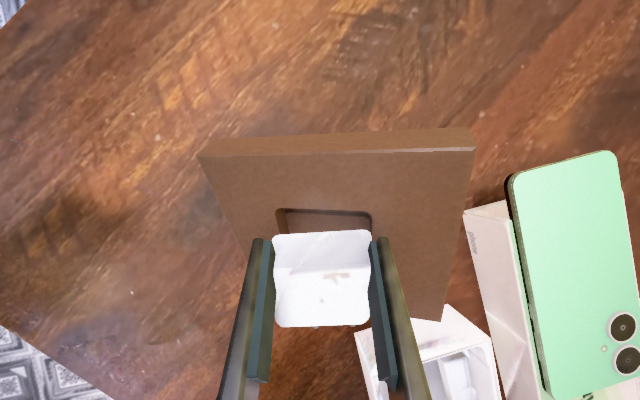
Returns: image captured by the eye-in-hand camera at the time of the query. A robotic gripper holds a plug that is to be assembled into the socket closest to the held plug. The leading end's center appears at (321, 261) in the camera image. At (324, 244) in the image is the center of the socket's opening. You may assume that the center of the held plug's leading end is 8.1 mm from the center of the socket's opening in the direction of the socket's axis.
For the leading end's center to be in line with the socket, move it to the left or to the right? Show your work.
Leading end at (321, 261), socket at (324, 244)
Gap along the axis ≈ 8.1 mm
Pushed straight in, it lands at (325, 248)
Its miss has a component of 2.4 px to the right
Scale that way ≈ 1.98 px/mm
Offset = 2.4 / 1.98 = 1.2 mm
Answer: left
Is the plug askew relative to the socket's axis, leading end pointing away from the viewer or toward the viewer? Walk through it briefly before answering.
Leading end at (321, 261)
20 mm back along its center line: (321, 298)
If it were straight, that would be at (310, 297)
The difference has a component of 1.5 px toward the viewer
At about 1.23 px/mm, that's 1.5 / 1.23 = 1.2 mm
Its tail end leans asin(1.2 / 20) = 3° that way, so its leading end points away from the viewer
Answer: away
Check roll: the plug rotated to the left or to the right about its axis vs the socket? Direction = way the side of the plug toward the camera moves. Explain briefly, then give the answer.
Across its leading end, its midline runs from (276, 263) to (368, 258)
Matched to the socket, that would run from (276, 265) to (368, 256)
So it's rolled about 4° to the right
Answer: right
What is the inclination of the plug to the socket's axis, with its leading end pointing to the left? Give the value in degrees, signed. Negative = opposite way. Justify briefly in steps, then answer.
Leading end at (321, 261)
20 mm back along its center line: (321, 298)
If it were straight, that would be at (310, 297)
The difference has a component of 11.0 px to the right
At about 2.34 px/mm, that's 11.0 / 2.34 = 4.7 mm
Its tail end leans asin(4.7 / 20) = 14° that way, so its leading end points to the left
Answer: 14
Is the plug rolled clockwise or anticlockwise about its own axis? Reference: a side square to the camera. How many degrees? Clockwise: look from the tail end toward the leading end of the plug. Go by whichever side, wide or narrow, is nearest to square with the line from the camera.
anticlockwise, 5°
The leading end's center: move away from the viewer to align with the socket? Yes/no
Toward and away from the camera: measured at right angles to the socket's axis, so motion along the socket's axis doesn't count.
no
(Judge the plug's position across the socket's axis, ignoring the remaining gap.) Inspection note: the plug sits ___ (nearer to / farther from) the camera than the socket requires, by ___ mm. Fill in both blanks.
Farther from, 2.5 mm
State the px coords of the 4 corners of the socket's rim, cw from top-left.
(268, 207), (370, 211), (374, 278), (289, 269)
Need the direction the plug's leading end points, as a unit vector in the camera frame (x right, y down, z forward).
[0.01, -0.61, 0.79]
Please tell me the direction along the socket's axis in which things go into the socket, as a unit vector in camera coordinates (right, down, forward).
[0.25, -0.60, 0.76]
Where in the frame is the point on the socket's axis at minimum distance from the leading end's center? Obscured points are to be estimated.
(320, 257)
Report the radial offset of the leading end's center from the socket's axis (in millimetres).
2.7 mm
